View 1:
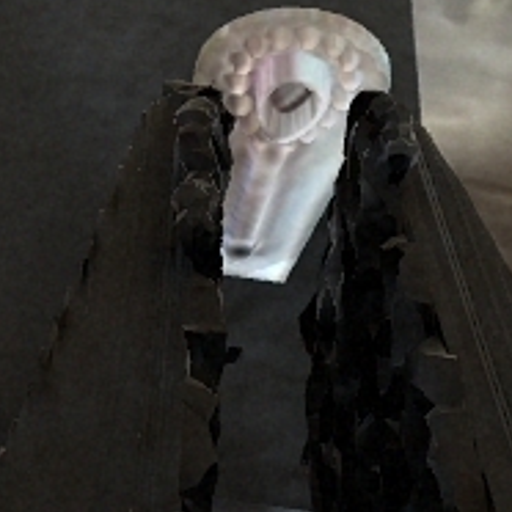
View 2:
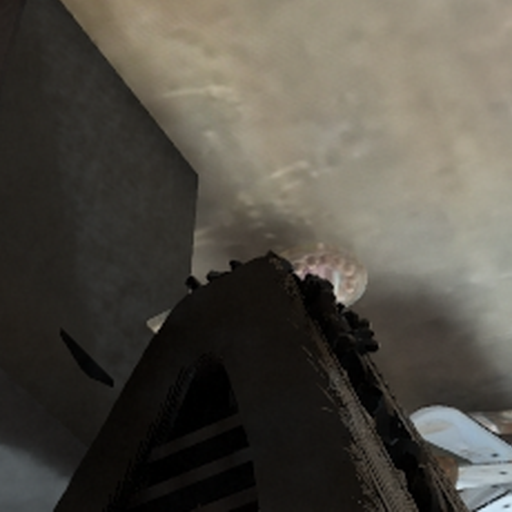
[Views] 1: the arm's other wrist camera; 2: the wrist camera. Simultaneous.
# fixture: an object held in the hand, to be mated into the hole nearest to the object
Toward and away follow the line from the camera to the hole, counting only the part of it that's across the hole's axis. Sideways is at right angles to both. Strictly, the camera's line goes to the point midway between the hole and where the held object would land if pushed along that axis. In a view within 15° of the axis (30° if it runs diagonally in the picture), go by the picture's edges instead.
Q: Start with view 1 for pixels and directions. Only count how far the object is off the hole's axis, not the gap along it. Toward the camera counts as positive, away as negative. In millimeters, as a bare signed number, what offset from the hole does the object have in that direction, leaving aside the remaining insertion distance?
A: -1.9
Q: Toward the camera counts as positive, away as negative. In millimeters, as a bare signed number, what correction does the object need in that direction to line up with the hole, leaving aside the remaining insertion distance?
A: 1.9
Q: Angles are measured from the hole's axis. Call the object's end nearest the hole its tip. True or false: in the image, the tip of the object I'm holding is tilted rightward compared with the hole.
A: True
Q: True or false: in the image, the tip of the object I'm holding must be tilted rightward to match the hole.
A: False
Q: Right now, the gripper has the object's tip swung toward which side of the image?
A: Right
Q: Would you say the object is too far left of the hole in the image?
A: No
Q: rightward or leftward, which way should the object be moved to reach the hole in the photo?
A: leftward
